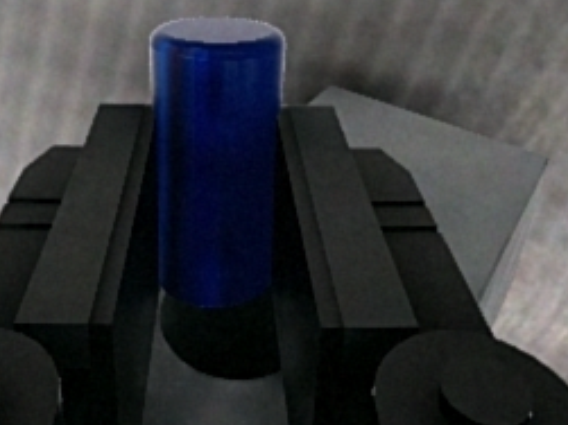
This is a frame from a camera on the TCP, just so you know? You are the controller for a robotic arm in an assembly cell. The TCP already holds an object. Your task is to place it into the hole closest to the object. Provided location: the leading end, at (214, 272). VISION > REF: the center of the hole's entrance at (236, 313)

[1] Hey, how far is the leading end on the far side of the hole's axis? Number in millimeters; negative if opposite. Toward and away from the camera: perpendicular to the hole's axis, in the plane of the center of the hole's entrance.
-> -0.4

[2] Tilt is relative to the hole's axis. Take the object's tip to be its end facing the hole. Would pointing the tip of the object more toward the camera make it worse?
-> Yes

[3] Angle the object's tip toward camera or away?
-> away

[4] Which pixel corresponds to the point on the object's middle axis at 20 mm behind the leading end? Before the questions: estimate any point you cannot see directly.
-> (216, 117)

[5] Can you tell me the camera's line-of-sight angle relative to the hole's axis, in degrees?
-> 43

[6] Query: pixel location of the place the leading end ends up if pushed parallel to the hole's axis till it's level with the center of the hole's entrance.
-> (213, 315)

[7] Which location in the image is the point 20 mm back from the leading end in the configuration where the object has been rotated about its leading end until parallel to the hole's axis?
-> (218, 133)
